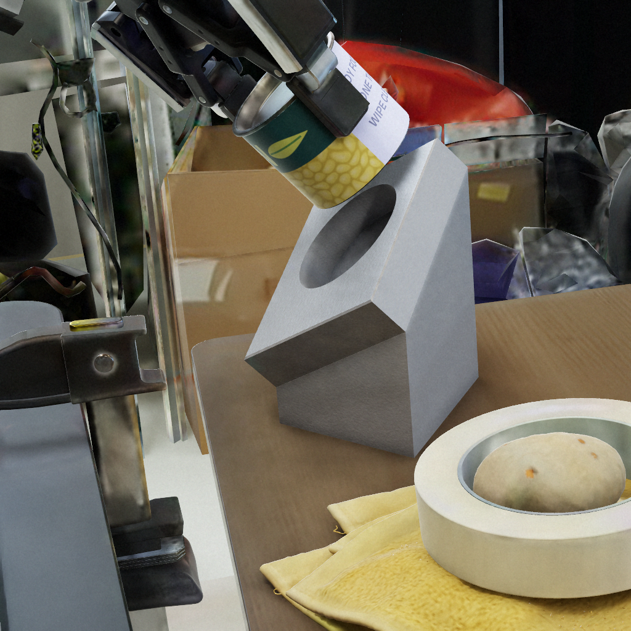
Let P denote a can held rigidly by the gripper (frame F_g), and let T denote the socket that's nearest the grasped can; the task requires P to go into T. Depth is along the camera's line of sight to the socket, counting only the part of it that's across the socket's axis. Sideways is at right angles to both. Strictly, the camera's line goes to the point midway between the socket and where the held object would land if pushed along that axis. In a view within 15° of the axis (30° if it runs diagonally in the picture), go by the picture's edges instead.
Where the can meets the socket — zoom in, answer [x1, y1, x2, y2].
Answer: [200, 0, 540, 340]
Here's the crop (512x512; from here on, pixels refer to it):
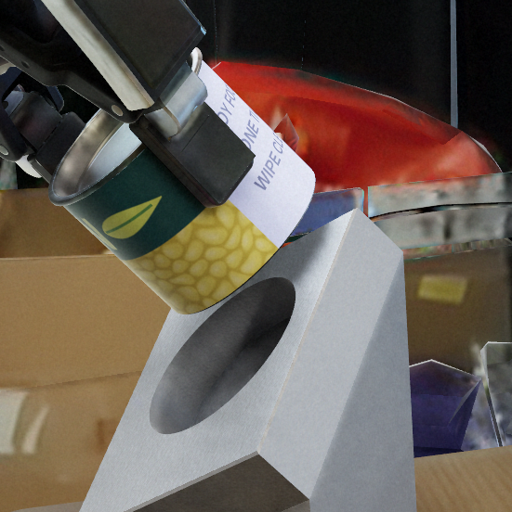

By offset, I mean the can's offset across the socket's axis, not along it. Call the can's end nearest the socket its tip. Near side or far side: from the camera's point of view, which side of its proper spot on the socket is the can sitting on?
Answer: Far side

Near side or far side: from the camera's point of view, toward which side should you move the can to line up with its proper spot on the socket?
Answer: Near side

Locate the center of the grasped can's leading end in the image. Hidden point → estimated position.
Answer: [243, 241]

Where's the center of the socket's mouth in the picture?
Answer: [221, 354]

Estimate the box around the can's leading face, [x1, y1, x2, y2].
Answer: [172, 167, 316, 315]

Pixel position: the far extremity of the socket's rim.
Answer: [196, 329]

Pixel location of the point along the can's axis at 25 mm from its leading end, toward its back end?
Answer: [190, 189]

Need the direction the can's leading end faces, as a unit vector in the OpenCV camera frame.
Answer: [0.69, 0.63, 0.37]

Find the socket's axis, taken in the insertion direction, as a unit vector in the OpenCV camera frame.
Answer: [0.70, 0.61, 0.38]

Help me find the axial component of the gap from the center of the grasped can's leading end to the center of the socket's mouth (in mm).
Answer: 13.0

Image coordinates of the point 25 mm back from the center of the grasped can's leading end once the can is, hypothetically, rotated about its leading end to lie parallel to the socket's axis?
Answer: [189, 190]

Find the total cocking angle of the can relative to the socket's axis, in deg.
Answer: 1.4
